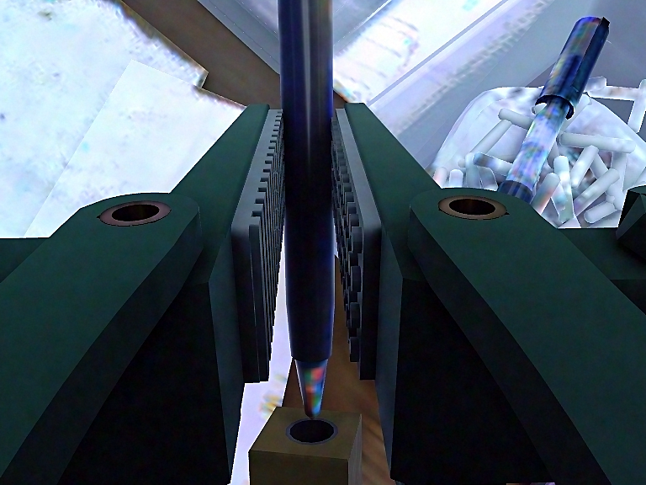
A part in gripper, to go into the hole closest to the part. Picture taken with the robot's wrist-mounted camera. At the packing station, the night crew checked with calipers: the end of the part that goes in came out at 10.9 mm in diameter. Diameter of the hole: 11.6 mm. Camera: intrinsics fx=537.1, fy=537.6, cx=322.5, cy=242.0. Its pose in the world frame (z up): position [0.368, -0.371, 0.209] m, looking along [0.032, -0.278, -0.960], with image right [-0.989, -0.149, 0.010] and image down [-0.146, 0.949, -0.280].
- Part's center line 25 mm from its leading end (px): (310, 329)

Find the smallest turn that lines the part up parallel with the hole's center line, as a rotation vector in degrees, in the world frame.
[4, 1, 0]

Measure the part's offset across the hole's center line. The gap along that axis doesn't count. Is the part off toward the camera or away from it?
away

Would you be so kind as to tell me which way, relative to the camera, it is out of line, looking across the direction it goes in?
Away from the camera
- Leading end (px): (312, 418)

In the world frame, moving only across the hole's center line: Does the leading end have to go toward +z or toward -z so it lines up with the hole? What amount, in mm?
2 mm +z
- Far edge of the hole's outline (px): (311, 419)
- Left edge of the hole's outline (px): (289, 431)
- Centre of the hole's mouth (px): (311, 430)
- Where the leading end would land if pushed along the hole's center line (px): (312, 427)

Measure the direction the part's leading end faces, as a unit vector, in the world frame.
[-0.15, 0.85, -0.50]

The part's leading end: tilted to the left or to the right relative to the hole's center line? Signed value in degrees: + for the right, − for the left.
-0.3

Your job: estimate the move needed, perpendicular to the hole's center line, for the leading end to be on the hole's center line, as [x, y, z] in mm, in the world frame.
[0.1, 0.8, 1.6]
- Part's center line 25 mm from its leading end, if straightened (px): (310, 326)

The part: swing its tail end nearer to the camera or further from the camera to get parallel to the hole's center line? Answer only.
Further

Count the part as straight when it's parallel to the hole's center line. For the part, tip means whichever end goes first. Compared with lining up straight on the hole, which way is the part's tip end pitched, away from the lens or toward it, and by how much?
Away from the lens, 4.4°
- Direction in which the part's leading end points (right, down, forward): [0.01, 0.97, 0.24]
